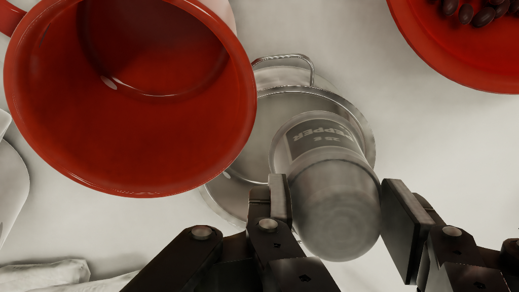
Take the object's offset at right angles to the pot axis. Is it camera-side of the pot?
Yes.

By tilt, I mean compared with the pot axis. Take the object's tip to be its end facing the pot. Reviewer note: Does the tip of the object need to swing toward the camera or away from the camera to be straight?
The tip needs to swing 14.9° toward the camera.

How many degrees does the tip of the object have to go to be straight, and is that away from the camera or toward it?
14.9°, toward the camera

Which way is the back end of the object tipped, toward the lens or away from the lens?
Toward the lens

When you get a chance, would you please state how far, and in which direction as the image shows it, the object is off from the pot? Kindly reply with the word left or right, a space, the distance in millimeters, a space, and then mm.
right 16 mm

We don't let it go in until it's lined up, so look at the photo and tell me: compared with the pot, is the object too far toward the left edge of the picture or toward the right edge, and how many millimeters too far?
Toward the right edge, 16 mm

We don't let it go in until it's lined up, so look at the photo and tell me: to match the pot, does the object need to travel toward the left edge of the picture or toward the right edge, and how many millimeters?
Toward the left edge, 16 mm
